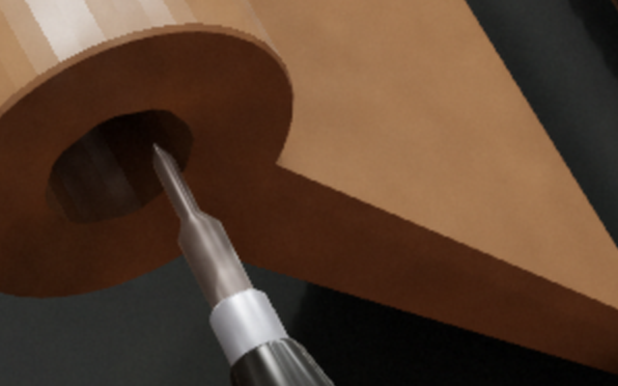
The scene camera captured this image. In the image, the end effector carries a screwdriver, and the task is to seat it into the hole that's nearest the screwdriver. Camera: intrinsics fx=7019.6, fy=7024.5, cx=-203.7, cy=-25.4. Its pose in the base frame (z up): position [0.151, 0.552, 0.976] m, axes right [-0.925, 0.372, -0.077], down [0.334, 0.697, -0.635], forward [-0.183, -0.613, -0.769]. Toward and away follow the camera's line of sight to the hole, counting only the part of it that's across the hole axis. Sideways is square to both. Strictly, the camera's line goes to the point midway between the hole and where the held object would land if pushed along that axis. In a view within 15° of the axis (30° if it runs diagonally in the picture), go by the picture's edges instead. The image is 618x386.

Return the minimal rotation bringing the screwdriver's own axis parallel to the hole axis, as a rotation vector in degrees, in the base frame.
[12, 0, -1]
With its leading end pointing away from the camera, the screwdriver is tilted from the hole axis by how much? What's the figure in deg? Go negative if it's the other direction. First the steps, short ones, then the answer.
If it were straight, the screwdriver would be seen about 55° from end-on
It's seen about 66° from end-on
Its rear end leans 66 - 55 = 11° further from the camera, so its leading end points nearer to the camera
So: -11
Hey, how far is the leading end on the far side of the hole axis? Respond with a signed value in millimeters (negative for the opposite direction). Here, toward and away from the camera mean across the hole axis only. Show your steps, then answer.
Leading end at (154, 144), hole at (119, 166)
Gap along the axis ≈ 0.9 mm
Pushed straight in, it lands at (149, 136)
Its miss has a component of 11.7 px nearer to the camera
Scale that way ≈ 6.8 px/mm
Offset = 11.7 / 6.8 = 1.7 mm
So: -1.7
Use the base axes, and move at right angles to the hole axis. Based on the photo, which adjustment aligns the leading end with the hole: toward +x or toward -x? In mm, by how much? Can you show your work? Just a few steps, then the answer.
Move to the right ≈ -3.5 mm, along [-0.96, 0.00, 0.27]
Move further from the camera ≈ 1.7 mm, along [-0.27, 0.00, -0.96]
x: -3.5 × -0.96 + 1.7 × -0.27 = 2.9 mm
So: +x, 2.9 mm
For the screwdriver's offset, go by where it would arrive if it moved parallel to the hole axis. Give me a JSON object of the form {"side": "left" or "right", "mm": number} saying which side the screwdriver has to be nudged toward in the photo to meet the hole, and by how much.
{"side": "left", "mm": 3.5}
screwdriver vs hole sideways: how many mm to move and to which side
3.5 mm, left
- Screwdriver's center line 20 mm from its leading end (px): (253, 339)
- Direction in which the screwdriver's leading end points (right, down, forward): [-0.39, -0.81, 0.44]
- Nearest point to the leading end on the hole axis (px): (124, 174)
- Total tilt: 12°
